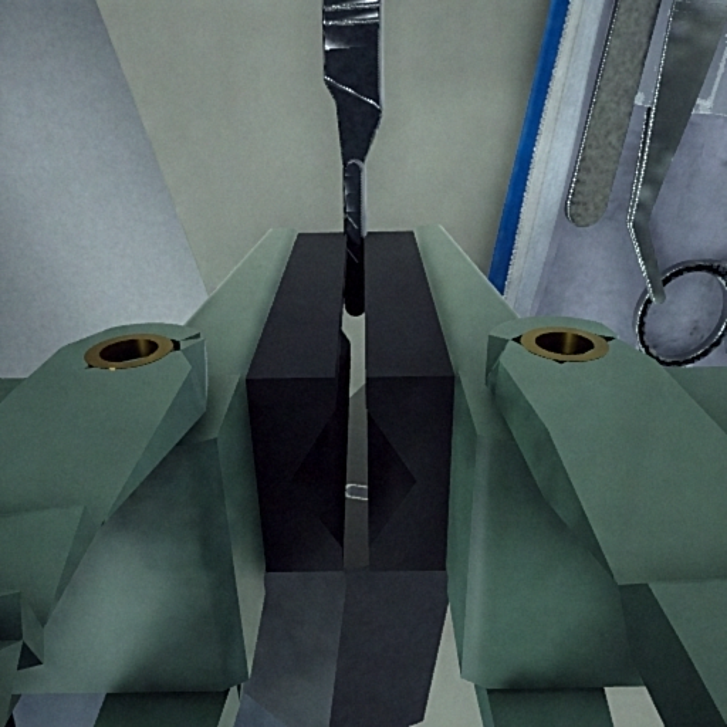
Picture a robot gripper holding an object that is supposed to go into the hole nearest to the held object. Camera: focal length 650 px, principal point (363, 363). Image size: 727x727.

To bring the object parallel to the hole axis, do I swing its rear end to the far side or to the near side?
Near side
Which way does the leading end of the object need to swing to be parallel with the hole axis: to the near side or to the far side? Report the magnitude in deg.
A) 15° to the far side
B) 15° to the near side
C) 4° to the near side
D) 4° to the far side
A
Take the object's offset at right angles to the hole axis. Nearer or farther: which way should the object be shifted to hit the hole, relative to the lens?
Farther
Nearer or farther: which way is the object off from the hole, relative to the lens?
Nearer
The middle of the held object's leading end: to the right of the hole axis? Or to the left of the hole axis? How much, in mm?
4 mm left
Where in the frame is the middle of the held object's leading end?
(356, 316)
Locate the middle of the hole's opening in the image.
(361, 492)
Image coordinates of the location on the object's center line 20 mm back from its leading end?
(354, 181)
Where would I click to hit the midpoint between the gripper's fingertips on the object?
(357, 302)
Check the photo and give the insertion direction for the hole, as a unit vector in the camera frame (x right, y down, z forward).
[-0.10, 0.90, 0.42]
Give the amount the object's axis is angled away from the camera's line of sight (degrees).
84
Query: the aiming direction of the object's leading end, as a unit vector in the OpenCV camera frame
[0.01, 0.98, 0.18]
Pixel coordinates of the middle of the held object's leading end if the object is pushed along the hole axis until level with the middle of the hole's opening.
(336, 499)
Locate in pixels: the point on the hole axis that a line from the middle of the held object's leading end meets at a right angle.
(384, 313)
